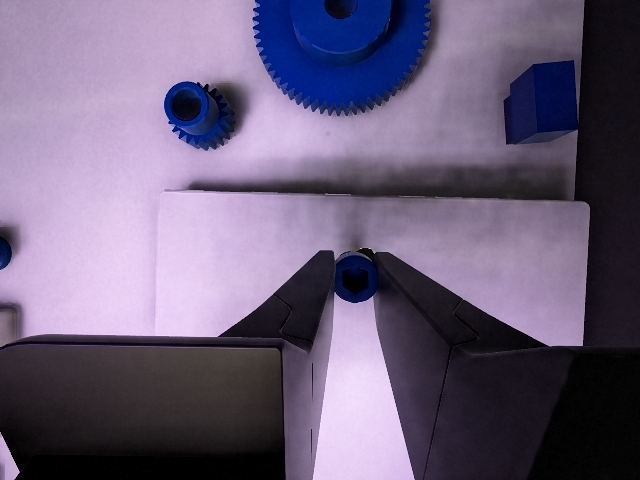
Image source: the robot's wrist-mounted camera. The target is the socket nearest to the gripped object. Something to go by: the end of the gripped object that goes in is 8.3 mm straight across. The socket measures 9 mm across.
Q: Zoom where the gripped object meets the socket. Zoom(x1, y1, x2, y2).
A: zoom(280, 210, 390, 320)
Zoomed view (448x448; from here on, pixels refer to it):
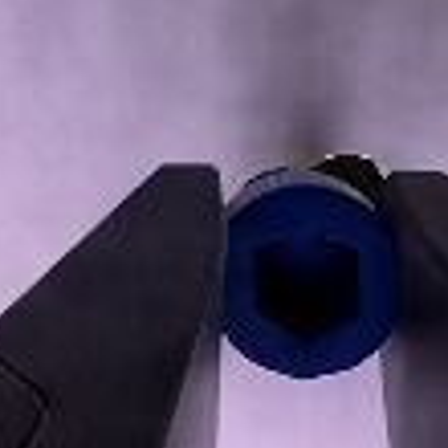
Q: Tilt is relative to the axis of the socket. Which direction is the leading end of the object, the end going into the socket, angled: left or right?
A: left
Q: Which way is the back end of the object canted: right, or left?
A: It's canted right.
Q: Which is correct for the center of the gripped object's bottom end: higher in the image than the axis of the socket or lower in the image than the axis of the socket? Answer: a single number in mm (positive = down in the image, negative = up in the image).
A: 0.5
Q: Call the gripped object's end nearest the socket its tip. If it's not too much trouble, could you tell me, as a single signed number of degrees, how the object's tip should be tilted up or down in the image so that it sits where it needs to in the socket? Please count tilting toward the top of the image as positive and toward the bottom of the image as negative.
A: -3.3°
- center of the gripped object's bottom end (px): (281, 217)
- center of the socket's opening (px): (347, 206)
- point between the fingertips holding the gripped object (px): (279, 239)
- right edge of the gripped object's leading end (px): (332, 217)
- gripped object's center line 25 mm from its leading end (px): (301, 273)
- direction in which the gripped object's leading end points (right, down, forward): [0.02, -0.09, 1.00]
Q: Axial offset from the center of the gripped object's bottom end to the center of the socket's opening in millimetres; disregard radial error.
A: Can't tell exactly from nearly end-on: probably 0 to 10 mm. A look from the side would help.
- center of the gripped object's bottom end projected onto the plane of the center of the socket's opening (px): (279, 212)
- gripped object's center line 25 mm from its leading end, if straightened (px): (289, 251)
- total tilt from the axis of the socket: 3.8°
